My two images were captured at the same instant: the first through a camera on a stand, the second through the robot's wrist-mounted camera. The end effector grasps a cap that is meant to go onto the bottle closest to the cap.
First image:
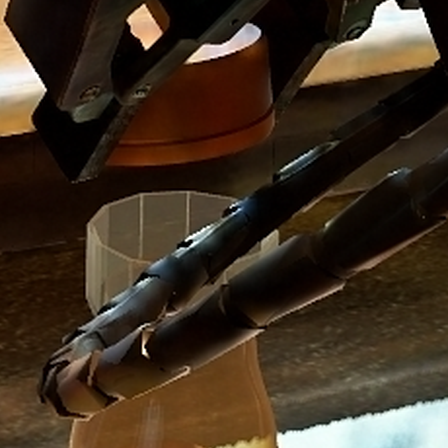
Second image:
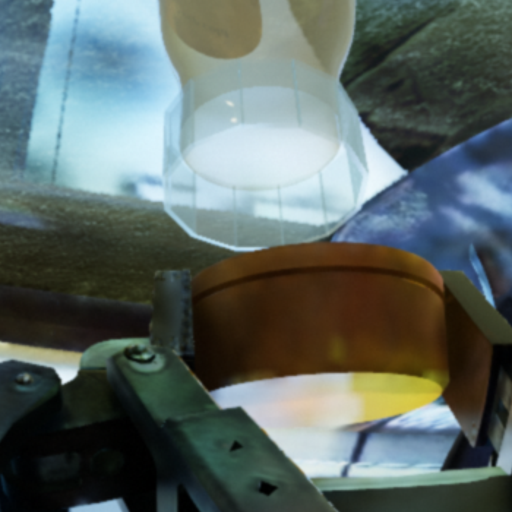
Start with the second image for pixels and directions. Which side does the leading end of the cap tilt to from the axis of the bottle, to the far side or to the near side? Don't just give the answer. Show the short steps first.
If it were straight, the cap would be seen about 60° from end-on
It's seen about 69° from end-on
Its rear end leans 69 - 60 = 9° to the far side, so its leading end points to the near side
Answer: near side
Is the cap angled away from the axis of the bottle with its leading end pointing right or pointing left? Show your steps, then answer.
Leading end at [312, 293]
20 mm back along its center line: [317, 386]
If it were straight, that would be at [320, 380]
The difference has a component of 3.1 px left
At about 5.08 px/mm, that's 3.1 / 5.08 = 0.6 mm
Its rear end leans asin(0.6 / 20) = 2° that way, so its leading end points right
Answer: right
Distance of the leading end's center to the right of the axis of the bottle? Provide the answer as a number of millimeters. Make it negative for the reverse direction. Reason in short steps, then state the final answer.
Leading end at [312, 293], bottle at [265, 193]
Gap along the axis ≈ 27.9 mm
Pushed straight on, it lands at [301, 187]
Its miss has a component of 36.6 px right
Scale that way ≈ 4.37 px/mm
Offset = 36.6 / 4.37 = 8.4 mm
Answer: 8.4
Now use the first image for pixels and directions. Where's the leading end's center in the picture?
[167, 136]
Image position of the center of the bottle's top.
[183, 228]
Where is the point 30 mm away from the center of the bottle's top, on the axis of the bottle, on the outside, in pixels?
[186, 118]
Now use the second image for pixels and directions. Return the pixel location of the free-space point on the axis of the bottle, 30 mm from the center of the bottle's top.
[273, 307]
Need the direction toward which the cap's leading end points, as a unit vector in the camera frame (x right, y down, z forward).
[0.00, -0.89, 0.46]
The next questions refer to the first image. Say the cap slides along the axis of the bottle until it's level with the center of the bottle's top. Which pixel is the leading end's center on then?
[163, 239]
